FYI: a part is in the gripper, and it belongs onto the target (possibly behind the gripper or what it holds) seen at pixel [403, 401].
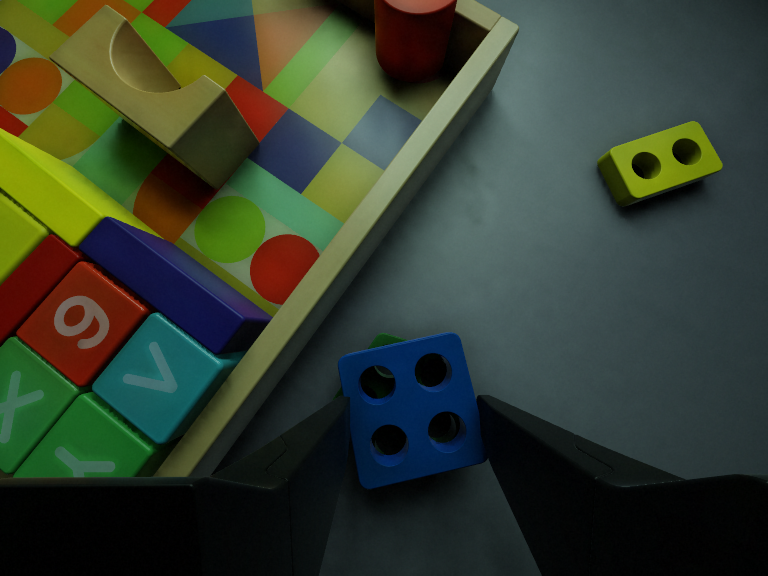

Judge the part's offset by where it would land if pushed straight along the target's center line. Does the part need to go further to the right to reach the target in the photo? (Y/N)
N
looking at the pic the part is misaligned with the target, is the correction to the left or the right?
to the left
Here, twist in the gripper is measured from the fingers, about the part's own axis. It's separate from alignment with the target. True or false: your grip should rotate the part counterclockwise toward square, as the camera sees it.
False
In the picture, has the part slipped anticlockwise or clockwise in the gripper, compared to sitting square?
anticlockwise
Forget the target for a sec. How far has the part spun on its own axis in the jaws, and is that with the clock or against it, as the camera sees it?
12 degrees against the clock
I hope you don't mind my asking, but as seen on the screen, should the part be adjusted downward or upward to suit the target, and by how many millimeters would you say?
Downward, 0.7 mm
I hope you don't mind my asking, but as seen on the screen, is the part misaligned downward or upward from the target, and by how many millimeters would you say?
Upward, 0.7 mm
